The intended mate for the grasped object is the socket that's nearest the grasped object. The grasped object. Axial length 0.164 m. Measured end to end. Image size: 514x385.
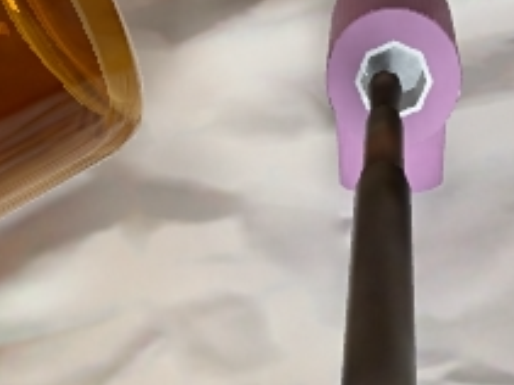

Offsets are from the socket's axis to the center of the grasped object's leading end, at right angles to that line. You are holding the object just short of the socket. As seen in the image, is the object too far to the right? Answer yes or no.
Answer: No
